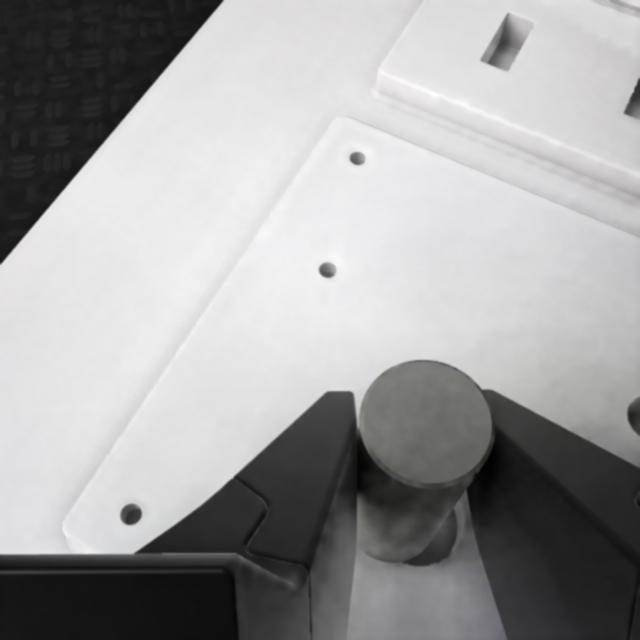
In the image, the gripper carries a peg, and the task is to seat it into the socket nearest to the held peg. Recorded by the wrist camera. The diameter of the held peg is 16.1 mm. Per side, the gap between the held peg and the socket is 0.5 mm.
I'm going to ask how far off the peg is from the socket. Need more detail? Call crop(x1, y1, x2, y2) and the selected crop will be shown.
crop(270, 400, 510, 640)
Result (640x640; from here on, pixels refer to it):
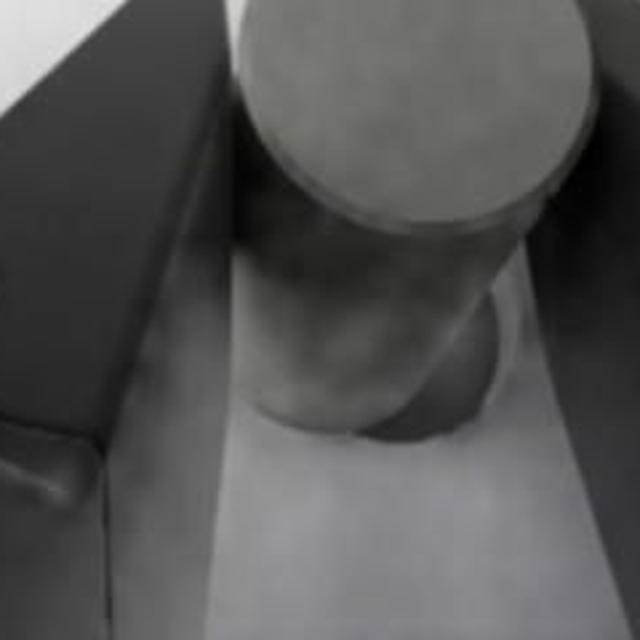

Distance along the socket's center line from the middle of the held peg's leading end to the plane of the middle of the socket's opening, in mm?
Can't tell exactly when looking along the axis: roughly 0 to 8 mm. A side view would settle it.
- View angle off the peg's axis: 14°
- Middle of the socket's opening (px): (391, 308)
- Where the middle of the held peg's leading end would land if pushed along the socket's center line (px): (320, 312)
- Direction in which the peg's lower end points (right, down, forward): [0.00, 0.46, 0.89]
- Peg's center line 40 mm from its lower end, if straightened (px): (409, 132)
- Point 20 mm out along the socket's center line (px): (439, 233)
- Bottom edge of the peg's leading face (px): (326, 435)
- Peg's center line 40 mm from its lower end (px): (394, 120)
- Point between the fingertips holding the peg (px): (343, 67)
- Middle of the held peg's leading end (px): (321, 309)
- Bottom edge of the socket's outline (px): (399, 442)

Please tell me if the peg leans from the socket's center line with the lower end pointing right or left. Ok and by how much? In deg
Right, 1°

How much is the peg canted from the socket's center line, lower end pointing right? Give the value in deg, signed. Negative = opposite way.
1

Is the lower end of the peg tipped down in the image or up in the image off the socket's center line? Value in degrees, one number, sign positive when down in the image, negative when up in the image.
1

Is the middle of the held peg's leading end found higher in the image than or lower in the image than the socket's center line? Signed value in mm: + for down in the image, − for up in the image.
0.3
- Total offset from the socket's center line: 4.8 mm
